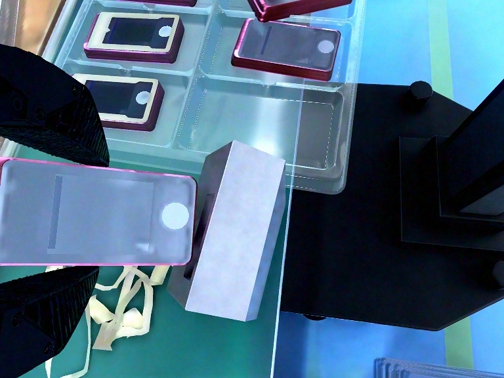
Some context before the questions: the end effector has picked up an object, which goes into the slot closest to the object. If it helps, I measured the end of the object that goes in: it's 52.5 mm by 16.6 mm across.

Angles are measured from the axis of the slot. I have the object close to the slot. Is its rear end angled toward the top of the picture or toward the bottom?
Bottom
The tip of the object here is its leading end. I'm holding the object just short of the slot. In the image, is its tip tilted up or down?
Up
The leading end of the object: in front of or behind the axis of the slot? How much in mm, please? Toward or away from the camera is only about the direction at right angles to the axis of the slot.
Hard to tell from this view: somewhere between 0 mm and 10 mm behind. A closer look or another angle would help.
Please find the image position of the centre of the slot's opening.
(199, 235)
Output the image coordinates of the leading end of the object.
(192, 220)
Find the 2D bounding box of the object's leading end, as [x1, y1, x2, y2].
[186, 179, 198, 262]
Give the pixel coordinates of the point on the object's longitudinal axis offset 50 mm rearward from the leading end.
(103, 215)
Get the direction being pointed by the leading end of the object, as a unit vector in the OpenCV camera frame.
[0.91, 0.09, 0.40]
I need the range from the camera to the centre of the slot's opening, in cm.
21.2 cm
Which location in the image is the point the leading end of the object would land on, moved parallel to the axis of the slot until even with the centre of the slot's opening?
(201, 223)
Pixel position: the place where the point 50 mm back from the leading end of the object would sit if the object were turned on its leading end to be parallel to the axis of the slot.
(107, 195)
